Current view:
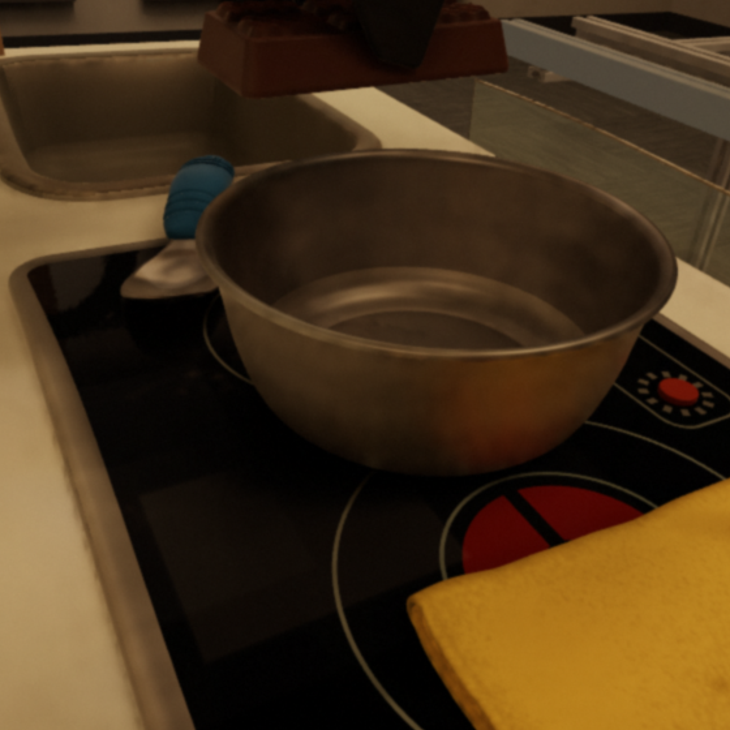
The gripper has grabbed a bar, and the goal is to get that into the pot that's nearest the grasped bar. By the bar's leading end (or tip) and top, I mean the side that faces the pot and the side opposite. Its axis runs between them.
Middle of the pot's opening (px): (437, 226)
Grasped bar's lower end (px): (356, 67)
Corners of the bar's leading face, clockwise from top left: (194, 61), (438, 41), (513, 72), (245, 101)
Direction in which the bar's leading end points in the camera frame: [-0.05, 0.81, 0.58]
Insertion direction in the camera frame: [-0.06, 0.82, 0.57]
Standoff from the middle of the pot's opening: 33.2 mm
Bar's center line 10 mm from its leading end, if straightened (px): (357, 23)
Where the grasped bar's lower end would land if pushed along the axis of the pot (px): (351, 195)

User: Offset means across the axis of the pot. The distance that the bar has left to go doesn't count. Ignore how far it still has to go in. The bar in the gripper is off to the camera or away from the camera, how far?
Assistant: Away from the camera, 16.6 mm.

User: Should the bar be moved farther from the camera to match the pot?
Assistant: No

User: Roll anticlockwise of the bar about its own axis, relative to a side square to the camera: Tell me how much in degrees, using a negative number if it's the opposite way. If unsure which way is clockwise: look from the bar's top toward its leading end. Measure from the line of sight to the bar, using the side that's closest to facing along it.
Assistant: 28

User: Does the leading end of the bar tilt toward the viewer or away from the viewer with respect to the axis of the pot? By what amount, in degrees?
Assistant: Away, 1°

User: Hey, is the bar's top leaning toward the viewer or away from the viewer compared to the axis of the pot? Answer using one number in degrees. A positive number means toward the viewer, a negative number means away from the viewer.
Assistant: 1

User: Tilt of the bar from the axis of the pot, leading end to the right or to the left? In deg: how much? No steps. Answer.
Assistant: Right, 1°

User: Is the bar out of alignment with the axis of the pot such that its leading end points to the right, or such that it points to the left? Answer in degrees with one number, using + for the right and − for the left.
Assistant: 1
